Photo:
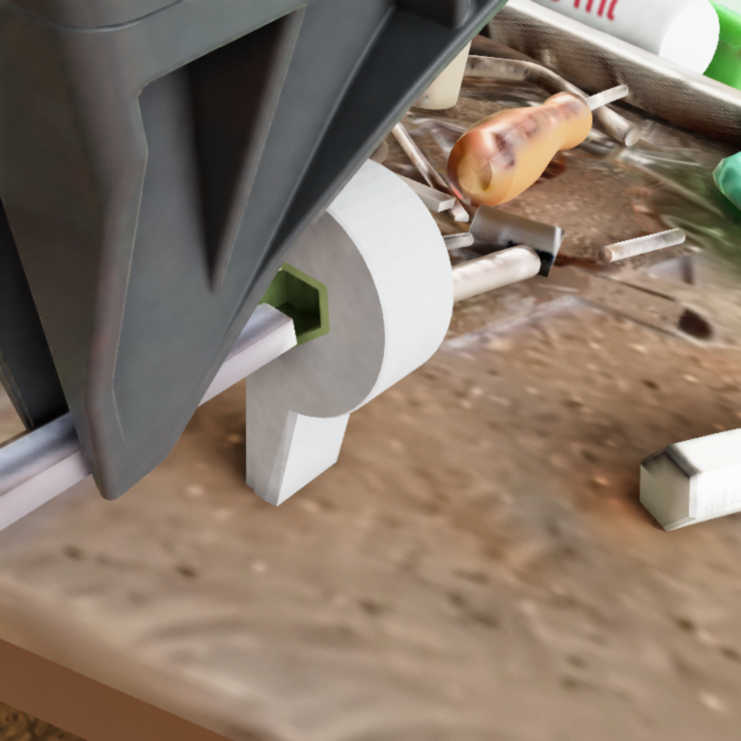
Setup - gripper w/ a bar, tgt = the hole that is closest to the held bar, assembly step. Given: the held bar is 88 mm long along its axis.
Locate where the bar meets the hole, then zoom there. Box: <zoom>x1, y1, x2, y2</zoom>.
<zoom>200, 210, 360, 370</zoom>
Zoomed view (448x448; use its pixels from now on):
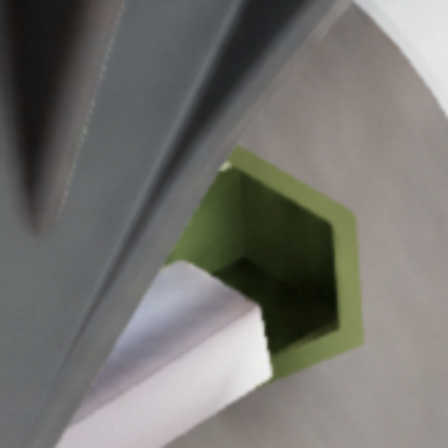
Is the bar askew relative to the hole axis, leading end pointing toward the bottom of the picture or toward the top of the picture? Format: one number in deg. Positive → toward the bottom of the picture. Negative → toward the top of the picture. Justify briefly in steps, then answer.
Leading end at (204, 324)
10 mm back along its center line: (98, 387)
If it were straight, that would be at (97, 380)
The difference has a component of 6.6 px toward the bottom of the picture
At about 15.75 px/mm, that's 6.6 / 15.75 = 0.4 mm
Its rear end leans asin(0.4 / 10) = 2° that way, so its leading end points toward the top of the picture
Answer: -2
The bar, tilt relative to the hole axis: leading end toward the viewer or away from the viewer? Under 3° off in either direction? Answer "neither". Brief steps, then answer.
If it were straight, the bar would be seen about 50° from end-on
It's seen about 52° from end-on
Its rear end leans 52 - 50 = 2° away from the viewer, so its leading end points toward the viewer
Answer: neither
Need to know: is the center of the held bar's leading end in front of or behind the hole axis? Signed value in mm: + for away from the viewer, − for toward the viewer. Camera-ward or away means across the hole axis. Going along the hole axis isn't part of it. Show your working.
Leading end at (204, 324), hole at (237, 267)
Gap along the axis ≈ 2.8 mm
Pushed straight in, it lands at (232, 309)
Its miss has a component of 24.4 px away from the viewer
Scale that way ≈ 9.78 px/mm
Offset = 24.4 / 9.78 = 2.5 mm
Answer: 2.5
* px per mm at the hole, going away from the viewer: 9.9
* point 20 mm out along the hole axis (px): (17, 379)
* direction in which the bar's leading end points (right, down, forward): [0.60, -0.44, 0.67]
